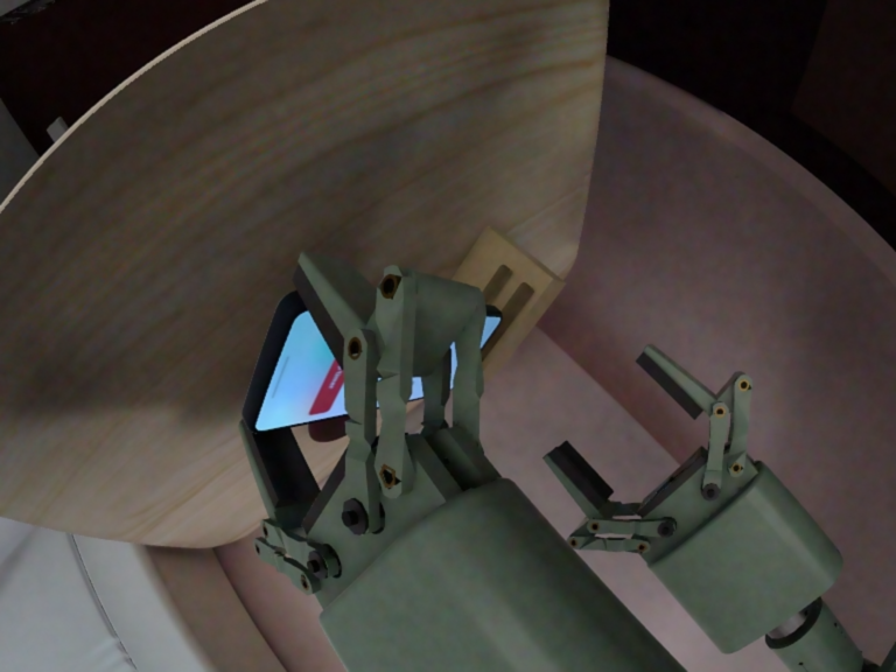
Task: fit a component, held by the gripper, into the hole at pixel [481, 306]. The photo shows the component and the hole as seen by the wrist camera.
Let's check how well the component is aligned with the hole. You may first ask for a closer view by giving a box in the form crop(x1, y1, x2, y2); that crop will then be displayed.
crop(160, 90, 620, 550)
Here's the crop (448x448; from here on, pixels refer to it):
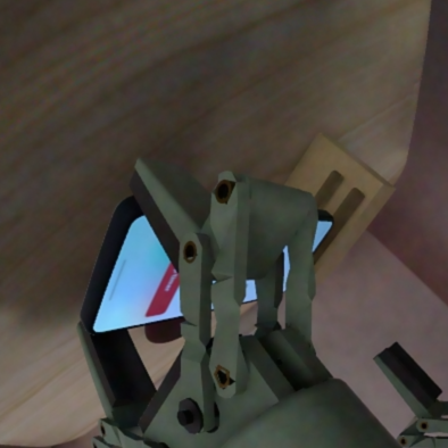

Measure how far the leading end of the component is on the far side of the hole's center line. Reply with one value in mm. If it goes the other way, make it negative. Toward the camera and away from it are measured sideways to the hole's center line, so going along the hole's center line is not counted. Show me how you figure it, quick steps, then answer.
Leading end at [305, 254], hole at [313, 211]
Gap along the axis ≈ 30.7 mm
Pushed straight in, it lands at [326, 252]
Its miss has a component of 14.0 px to the near side
Scale that way ≈ 1.06 px/mm
Offset = 14.0 / 1.06 = 13.2 mm
Final answer: -13.2

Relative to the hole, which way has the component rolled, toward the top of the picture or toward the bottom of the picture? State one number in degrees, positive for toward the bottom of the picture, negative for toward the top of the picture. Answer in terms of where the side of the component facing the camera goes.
-1

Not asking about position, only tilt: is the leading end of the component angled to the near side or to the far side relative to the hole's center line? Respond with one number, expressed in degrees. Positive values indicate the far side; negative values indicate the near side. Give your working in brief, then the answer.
If it were straight, the component would be seen about 33° from end-on
It's seen about 31° from end-on
Its tail end leans 33 - 31 = 2° to the near side, so its leading end points to the far side
Final answer: 2
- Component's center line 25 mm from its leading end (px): [286, 256]
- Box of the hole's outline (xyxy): [283, 168, 345, 251]
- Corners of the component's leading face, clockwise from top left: [325, 213], [336, 222], [286, 291], [278, 282]
